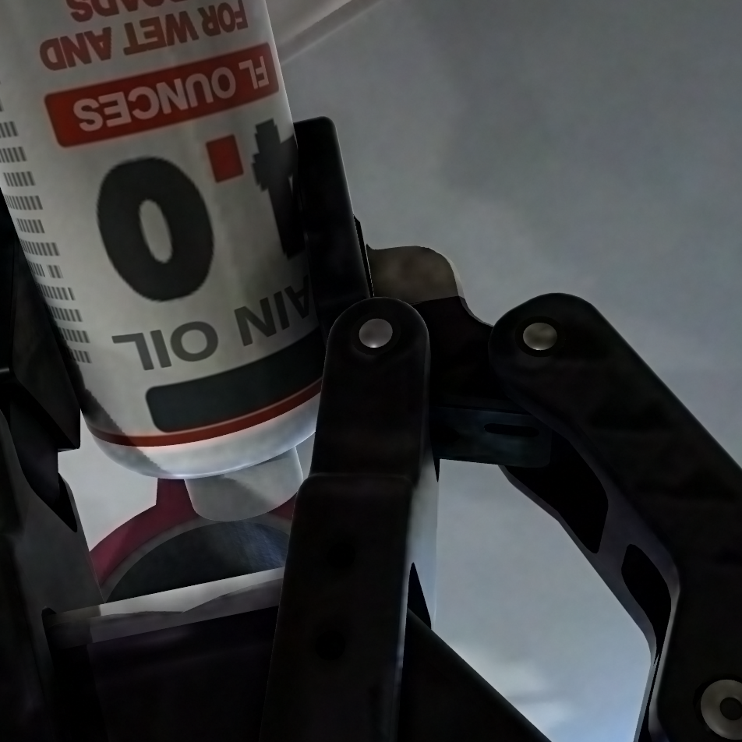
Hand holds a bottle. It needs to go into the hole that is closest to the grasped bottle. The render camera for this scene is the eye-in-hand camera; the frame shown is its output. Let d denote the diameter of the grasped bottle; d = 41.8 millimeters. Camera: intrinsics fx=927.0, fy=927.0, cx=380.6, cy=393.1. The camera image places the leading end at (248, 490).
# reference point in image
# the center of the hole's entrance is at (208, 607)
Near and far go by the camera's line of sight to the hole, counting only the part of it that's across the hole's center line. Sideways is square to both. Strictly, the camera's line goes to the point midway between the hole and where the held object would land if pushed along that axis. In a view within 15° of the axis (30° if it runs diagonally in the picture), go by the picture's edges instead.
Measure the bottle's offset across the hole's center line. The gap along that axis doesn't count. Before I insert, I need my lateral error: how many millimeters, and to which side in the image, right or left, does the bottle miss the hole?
14.0 mm, right
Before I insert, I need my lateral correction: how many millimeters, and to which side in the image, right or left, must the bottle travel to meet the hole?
14.0 mm, left
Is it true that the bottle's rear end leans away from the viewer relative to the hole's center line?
Yes
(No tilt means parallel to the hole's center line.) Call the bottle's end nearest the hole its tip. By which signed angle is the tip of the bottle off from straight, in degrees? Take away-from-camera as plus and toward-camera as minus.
-15°
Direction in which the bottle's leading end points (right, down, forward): [0.19, 0.89, 0.40]
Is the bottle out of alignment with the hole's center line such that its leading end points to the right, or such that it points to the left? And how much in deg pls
Left, 4°
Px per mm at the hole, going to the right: 5.5
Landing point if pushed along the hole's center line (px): (285, 594)
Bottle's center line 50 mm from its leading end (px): (163, 199)
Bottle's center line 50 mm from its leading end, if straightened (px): (155, 232)
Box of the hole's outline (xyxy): [96, 522, 319, 709]
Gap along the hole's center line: 28.1 mm
